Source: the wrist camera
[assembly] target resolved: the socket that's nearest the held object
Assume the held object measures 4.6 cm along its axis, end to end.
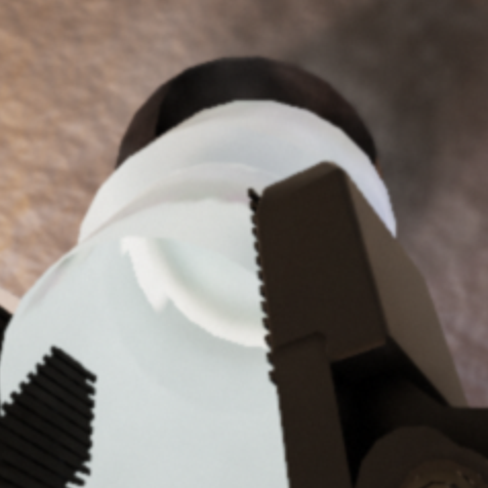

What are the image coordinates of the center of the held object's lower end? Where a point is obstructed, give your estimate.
(258, 233)

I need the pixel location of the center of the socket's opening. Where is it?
(244, 193)

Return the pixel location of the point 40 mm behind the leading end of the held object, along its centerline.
(174, 382)

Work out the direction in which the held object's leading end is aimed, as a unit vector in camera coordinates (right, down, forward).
[0.25, -0.17, 0.95]

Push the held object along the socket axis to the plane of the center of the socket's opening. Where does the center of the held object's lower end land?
(262, 220)

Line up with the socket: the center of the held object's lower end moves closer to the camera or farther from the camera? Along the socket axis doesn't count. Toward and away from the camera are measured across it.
Closer

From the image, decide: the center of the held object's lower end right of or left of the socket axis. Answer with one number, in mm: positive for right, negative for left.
4

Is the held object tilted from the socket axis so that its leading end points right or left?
Right

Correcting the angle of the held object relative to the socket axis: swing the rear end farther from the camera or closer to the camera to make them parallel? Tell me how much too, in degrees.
Farther, 0.8°

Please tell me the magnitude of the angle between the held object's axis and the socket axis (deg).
5.1°
